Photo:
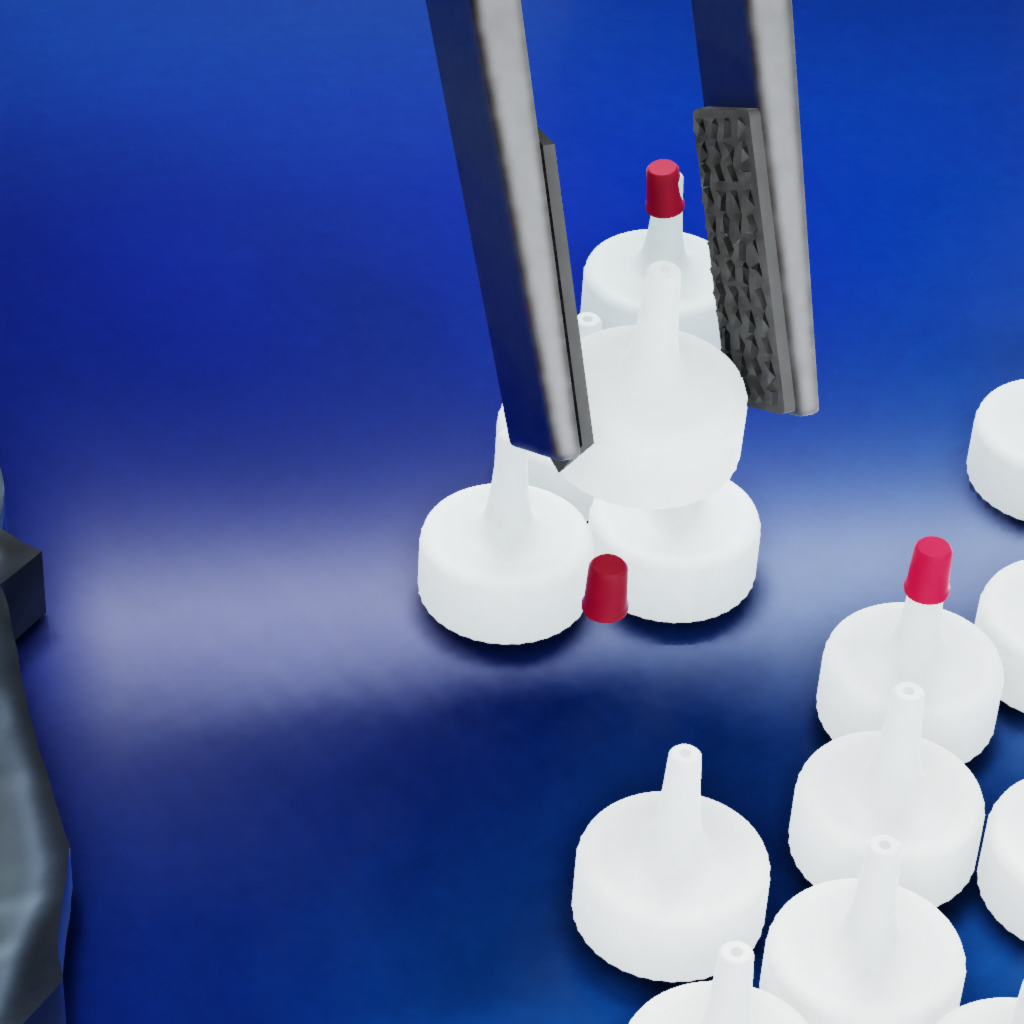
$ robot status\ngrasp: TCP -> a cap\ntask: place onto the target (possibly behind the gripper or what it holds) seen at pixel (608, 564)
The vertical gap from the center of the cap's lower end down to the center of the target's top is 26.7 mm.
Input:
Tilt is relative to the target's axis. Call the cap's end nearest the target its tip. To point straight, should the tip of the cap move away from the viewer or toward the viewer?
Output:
toward
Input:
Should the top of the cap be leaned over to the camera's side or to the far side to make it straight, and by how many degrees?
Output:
To the far side, 3 degrees.
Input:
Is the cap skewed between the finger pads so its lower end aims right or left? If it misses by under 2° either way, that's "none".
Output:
none
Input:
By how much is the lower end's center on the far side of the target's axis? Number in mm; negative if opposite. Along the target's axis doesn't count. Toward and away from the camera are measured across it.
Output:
0.7
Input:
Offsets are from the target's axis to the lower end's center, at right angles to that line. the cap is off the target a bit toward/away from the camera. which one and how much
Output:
away, 0.7 mm
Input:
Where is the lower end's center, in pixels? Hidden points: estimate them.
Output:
(642, 444)
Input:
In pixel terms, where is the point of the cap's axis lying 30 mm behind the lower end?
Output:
(660, 304)
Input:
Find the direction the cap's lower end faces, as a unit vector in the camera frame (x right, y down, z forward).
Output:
[-0.07, 0.74, 0.67]
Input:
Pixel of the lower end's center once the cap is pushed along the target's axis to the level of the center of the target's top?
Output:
(631, 564)
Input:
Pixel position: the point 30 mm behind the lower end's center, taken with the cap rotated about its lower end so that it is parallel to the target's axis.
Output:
(655, 299)
